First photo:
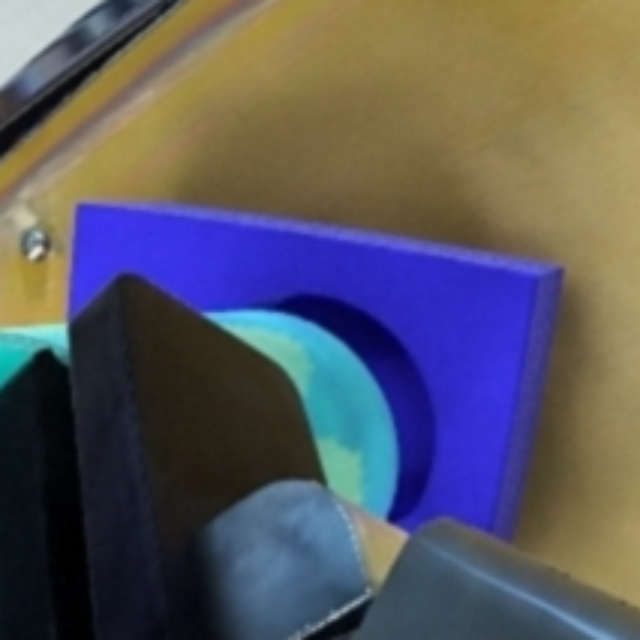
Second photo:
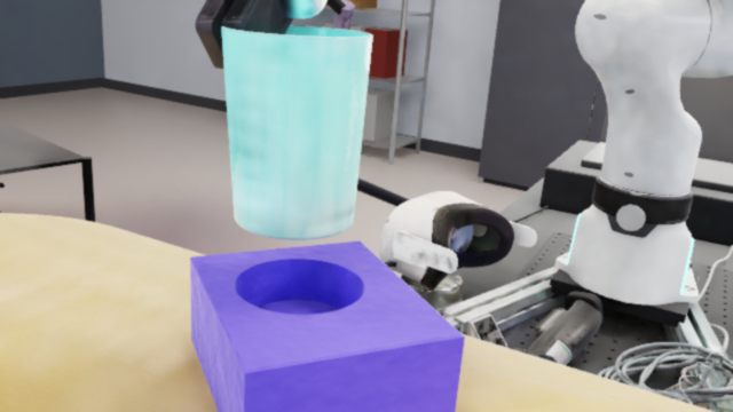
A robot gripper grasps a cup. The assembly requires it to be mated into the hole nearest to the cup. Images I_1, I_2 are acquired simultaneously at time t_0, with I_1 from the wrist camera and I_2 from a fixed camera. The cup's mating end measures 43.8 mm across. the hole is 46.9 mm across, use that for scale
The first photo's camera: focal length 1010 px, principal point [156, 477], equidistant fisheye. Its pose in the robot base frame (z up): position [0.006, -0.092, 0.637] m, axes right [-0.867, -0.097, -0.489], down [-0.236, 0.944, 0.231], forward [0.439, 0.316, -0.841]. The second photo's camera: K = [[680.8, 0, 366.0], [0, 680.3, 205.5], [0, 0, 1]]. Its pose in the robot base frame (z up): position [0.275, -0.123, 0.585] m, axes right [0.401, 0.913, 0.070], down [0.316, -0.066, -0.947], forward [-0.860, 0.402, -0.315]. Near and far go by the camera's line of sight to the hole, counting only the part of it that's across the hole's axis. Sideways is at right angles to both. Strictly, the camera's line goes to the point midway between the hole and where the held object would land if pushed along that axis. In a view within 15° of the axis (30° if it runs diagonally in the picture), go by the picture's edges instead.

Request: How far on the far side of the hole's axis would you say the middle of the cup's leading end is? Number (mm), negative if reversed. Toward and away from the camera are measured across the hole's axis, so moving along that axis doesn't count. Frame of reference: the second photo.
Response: 2.1
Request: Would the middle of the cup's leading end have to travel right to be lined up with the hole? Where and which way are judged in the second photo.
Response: Yes
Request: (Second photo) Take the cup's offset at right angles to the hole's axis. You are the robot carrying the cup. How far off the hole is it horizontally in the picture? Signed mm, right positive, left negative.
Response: -3.1 mm
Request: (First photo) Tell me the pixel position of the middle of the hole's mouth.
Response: [303, 430]
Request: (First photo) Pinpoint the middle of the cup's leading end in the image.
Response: [265, 451]
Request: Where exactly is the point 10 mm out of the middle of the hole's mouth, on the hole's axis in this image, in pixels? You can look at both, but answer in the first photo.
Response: [281, 442]
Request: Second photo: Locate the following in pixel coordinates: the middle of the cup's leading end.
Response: [294, 219]
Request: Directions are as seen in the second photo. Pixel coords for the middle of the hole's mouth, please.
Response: [300, 284]
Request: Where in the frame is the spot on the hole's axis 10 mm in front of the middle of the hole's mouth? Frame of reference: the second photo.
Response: [301, 258]
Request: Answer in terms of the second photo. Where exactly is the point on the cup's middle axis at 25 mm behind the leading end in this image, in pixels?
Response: [296, 151]
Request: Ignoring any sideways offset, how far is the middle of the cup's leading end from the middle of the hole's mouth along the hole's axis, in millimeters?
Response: 24.1 mm
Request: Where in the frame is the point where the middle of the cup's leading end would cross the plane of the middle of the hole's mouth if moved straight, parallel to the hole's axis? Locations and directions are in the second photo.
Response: [292, 281]
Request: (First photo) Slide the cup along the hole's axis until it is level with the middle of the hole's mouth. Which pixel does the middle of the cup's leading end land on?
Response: [321, 421]
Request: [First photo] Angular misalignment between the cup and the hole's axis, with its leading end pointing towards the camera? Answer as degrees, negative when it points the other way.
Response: 0
